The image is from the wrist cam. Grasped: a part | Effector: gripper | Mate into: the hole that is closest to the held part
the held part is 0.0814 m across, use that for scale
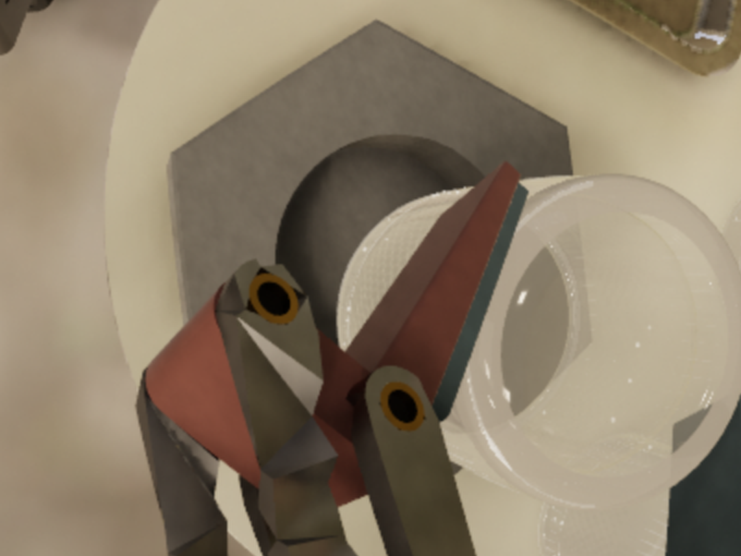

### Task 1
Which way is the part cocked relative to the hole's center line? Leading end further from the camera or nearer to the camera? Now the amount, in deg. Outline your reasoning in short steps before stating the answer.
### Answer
If it were straight, the part would be seen about 26° from end-on
It's seen about 20° from end-on
Its back end leans 26 - 20 = 6° nearer to the camera, so its leading end points further from the camera
=> further, 6°
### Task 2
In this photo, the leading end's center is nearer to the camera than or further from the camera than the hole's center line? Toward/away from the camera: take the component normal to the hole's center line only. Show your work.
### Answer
Leading end at [463, 319], hole at [402, 262]
Gap along the axis ≈ 10.6 mm
Pushed straight in, it lands at [449, 316]
Its miss has a component of 55.4 px further from the camera
Scale that way ≈ 2.87 px/mm
Offset = 55.4 / 2.87 = 19.3 mm
=> further
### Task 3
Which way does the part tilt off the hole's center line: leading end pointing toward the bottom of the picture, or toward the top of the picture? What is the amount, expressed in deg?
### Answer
down, 1°
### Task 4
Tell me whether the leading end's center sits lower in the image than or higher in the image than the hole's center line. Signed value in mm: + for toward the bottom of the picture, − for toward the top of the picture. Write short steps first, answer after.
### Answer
Leading end at [463, 319], hole at [402, 262]
Gap along the axis ≈ 10.6 mm
Pushed straight in, it lands at [449, 316]
Its miss has a component of 45.1 px toward the bottom of the picture
Scale that way ≈ 3.08 px/mm
Offset = 45.1 / 3.08 = 14.6 mm
=> 14.6
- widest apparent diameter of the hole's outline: 255 px
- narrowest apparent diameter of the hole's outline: 239 px
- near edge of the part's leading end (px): [336, 299]
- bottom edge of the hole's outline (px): [381, 389]
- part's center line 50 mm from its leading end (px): [532, 332]
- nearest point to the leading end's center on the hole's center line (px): [415, 263]
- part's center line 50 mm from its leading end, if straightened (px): [549, 338]
